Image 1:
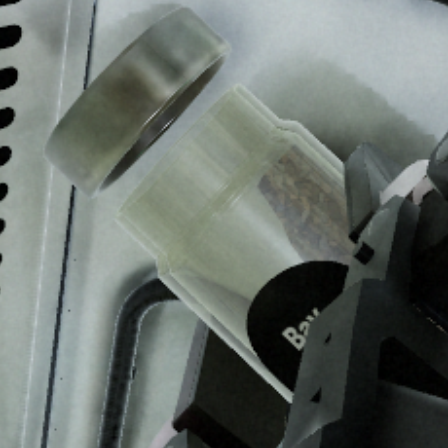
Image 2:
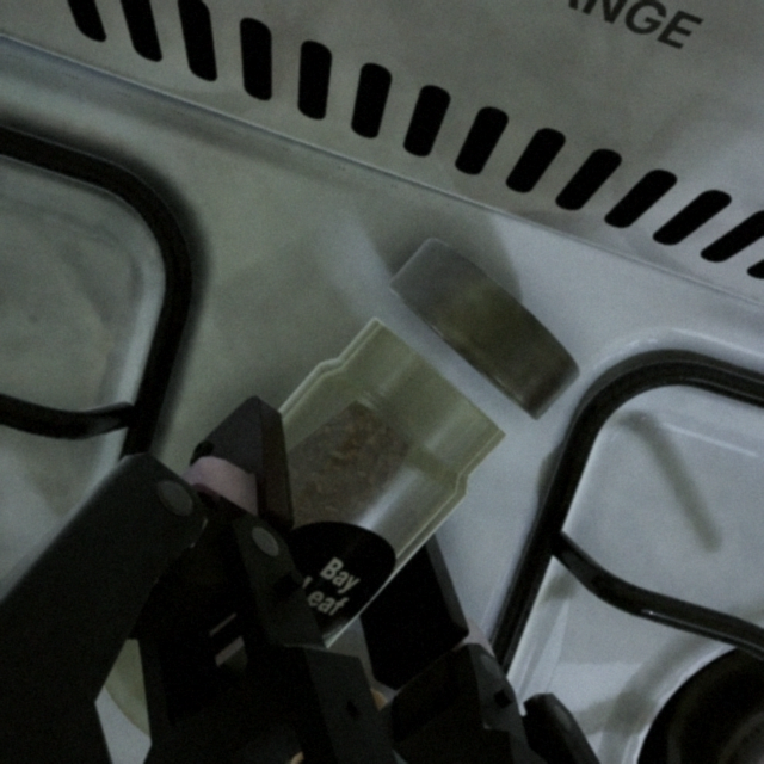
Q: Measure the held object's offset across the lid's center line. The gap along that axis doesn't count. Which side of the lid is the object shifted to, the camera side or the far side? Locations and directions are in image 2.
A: The camera side, 2.7 mm.
